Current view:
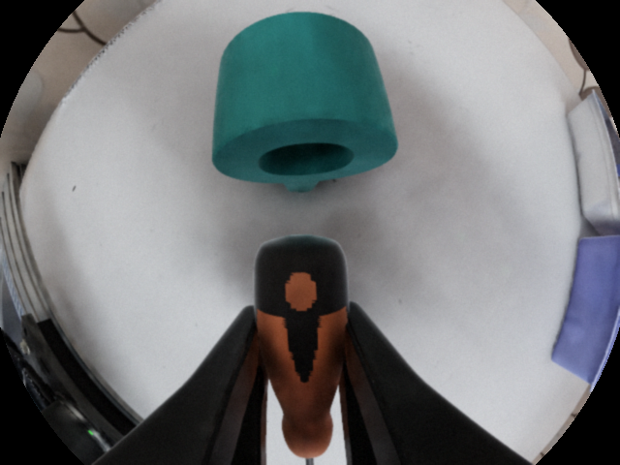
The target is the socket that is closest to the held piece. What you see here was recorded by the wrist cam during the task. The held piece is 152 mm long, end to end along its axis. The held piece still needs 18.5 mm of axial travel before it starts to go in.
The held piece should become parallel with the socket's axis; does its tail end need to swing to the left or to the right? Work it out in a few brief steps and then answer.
Leading end at (299, 235)
50 mm back along its center line: (305, 395)
If it were straight, that would be at (315, 403)
The difference has a component of 9.8 px to the left
At about 3.3 px/mm, that's 9.8 / 3.3 = 3.0 mm
Its tail end leans asin(3.0 / 50) = 3° that way, so its leading end points to the right
Final answer: Right

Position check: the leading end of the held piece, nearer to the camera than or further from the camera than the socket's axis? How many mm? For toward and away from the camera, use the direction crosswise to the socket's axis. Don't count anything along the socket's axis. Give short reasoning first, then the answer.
Leading end at (299, 235), socket at (306, 162)
Gap along the axis ≈ 18.5 mm
Pushed straight in, it lands at (293, 159)
Its miss has a component of 3.4 px nearer to the camera
Scale that way ≈ 1.24 px/mm
Offset = 3.4 / 1.24 = 2.7 mm
Final answer: Nearer, 2.7 mm

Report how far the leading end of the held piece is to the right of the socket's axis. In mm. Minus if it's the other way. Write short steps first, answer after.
Leading end at (299, 235), socket at (306, 162)
Gap along the axis ≈ 18.5 mm
Pushed straight in, it lands at (293, 159)
Its miss has a component of 12.1 px to the left
Scale that way ≈ 3.99 px/mm
Offset = 12.1 / 3.99 = 3.0 mm
Final answer: -3.0

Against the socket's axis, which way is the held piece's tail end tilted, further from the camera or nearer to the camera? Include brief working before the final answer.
If it were straight, the held piece would be seen about 90° from end-on
It's seen about 95° from end-on
Its tail end leans 95 - 90 = 5° further from the camera, so its leading end points nearer to the camera
Final answer: Further

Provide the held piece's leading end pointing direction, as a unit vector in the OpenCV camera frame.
[-0.02, -1.00, -0.07]

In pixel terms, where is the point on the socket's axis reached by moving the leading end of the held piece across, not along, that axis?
(312, 234)
